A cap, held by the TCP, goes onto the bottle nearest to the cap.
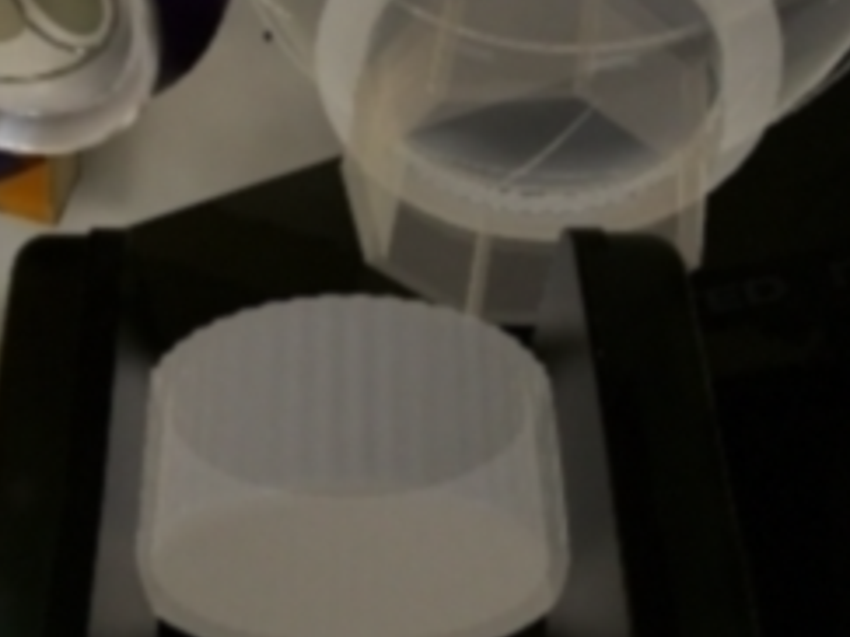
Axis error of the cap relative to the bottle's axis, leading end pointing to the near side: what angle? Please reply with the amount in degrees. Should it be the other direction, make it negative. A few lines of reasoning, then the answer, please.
If it were straight, the cap would be seen about 58° from end-on
It's seen about 59° from end-on
Its back end leans 59 - 58 = 1° to the far side, so its leading end points to the near side
Answer: 1

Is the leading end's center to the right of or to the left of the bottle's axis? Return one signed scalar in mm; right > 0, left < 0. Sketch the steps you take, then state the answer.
Leading end at [347, 415], bottle at [522, 217]
Gap along the axis ≈ 7.9 mm
Pushed straight on, it lands at [366, 328]
Its miss has a component of 133.0 px left
Scale that way ≈ 14.39 px/mm
Offset = 133.0 / 14.39 = 9.2 mm
Answer: -9.2

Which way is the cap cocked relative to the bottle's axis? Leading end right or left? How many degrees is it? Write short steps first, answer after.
Leading end at [347, 415]
10 mm back along its center line: [348, 544]
If it were straight, that would be at [320, 540]
The difference has a component of 28.5 px right
At about 15.04 px/mm, that's 28.5 / 15.04 = 1.9 mm
Its back end leans asin(1.9 / 10) = 11° that way, so its leading end points left
Answer: Left, 11°

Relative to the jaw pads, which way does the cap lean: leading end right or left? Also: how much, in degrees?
0°

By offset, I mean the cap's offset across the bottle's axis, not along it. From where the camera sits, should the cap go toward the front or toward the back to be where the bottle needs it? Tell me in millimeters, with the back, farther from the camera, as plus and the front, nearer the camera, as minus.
-14.7 mm

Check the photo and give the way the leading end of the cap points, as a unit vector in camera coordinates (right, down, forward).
[0.01, -0.82, 0.57]

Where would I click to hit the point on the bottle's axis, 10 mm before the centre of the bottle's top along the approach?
[506, 340]

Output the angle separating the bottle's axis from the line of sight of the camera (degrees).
47°

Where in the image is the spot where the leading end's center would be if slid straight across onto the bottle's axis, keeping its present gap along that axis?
[510, 313]
